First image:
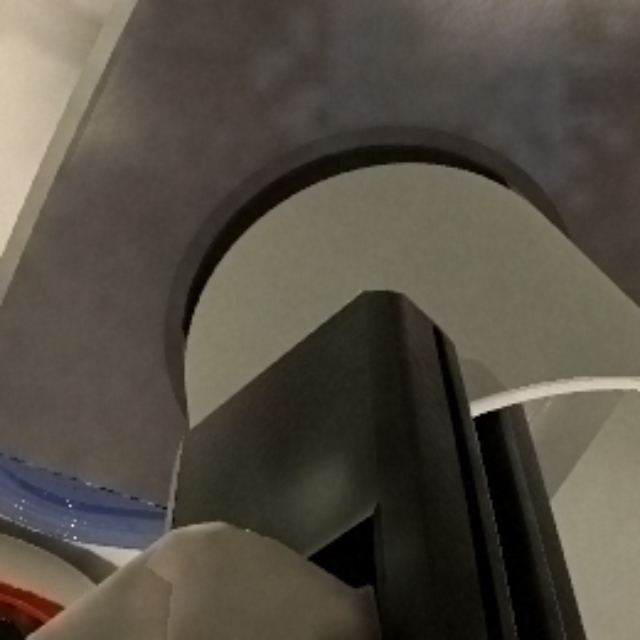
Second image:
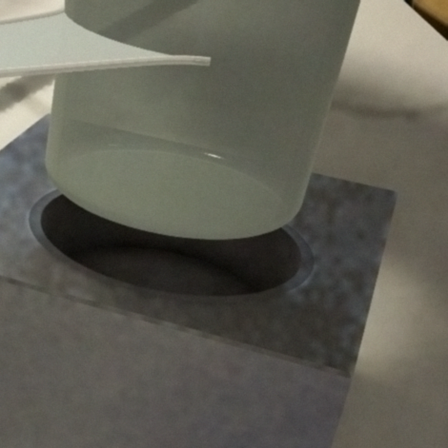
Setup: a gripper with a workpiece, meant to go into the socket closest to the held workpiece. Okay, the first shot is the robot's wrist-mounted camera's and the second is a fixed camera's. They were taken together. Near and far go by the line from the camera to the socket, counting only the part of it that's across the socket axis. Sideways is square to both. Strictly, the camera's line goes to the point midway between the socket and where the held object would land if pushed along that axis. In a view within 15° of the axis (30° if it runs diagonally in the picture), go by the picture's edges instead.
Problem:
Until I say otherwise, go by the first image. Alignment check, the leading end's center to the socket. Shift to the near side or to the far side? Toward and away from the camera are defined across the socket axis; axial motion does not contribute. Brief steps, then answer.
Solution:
The first image: leading end at [387, 349], socket at [380, 332]
The second image: leading end at [169, 190], socket at [169, 234]
Let g be the gap along the axis, d the offset away from the first image's camera, and s the offset to the right in the first image
s ≈ -0.1 mm
In the first image it looks 2.0 mm out along the axis: 0.52 g + 0.86 d = 2.0
In the second image it looks 7.6 mm out along the axis: 0.92 g - 0.3 d + 0.26 s = 7.6
Solving: g = 7.6 mm, d = -2.2 mm
=> Far side
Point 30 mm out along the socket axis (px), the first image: [450, 481]
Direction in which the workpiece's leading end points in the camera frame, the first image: [-0.26, -0.46, 0.85]
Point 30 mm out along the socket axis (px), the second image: [201, 71]
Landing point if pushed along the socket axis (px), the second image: [161, 229]
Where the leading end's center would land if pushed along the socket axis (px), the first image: [372, 318]
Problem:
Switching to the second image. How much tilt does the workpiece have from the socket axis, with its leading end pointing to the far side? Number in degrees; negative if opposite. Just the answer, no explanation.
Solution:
0
